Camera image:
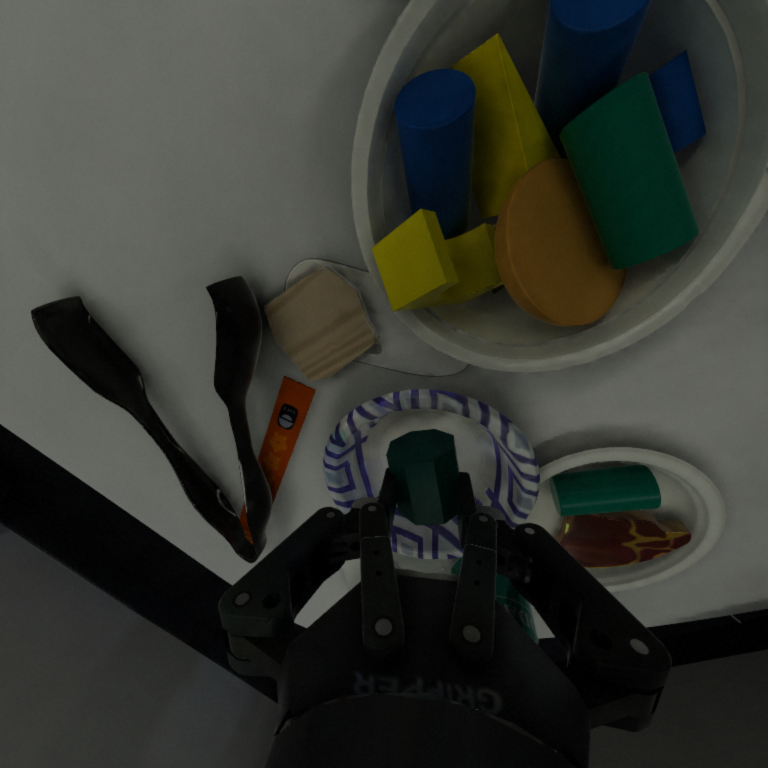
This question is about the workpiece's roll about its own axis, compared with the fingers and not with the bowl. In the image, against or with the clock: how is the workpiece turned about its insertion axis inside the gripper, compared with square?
against the clock
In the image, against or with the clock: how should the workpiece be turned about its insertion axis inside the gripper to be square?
with the clock
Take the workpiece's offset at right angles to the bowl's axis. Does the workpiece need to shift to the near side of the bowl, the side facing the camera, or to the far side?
far
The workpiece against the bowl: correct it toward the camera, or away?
away
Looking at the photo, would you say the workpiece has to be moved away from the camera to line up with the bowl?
Yes
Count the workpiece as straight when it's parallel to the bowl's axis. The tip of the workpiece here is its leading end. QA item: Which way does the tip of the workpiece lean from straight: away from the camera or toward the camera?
The tip leans 8° away from the camera.
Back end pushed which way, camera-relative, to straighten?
Away from the camera.
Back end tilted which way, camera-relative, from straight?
Toward the camera.
